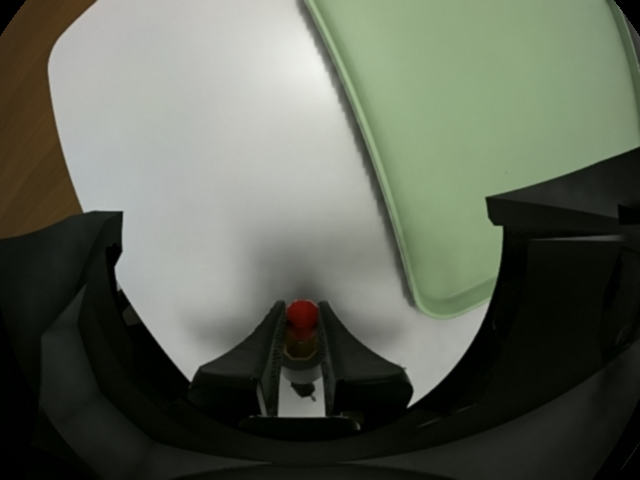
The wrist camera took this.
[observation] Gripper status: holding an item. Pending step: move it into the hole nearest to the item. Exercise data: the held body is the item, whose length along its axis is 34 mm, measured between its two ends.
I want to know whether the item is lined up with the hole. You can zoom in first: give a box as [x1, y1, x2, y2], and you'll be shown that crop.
[240, 290, 340, 390]
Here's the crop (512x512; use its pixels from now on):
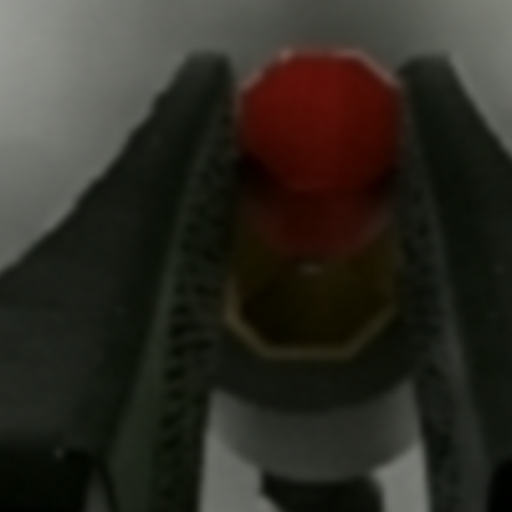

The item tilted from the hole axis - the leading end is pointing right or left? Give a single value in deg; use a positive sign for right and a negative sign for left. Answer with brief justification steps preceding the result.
Leading end at (309, 265)
30 mm back along its center line: (322, 140)
If it were straight, that would be at (292, 138)
The difference has a component of 29.5 px right
At about 9.93 px/mm, that's 29.5 / 9.93 = 3.0 mm
Its tail end leans asin(3.0 / 30) = 6° that way, so its leading end points left
Answer: -6

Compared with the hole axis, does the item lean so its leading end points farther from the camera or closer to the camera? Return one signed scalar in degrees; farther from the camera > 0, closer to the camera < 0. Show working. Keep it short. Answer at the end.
If it were straight, the item would be seen about 26° from end-on
It's seen about 25° from end-on
Its tail end leans 26 - 25 = 1° closer to the camera, so its leading end points farther from the camera
Answer: +1
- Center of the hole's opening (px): (307, 268)
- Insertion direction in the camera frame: [0.00, 0.74, 0.67]
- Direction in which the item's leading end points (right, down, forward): [-0.10, 0.74, 0.67]
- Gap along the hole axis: 2.4 mm
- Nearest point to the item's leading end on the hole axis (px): (306, 260)
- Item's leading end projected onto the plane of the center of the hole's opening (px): (310, 274)
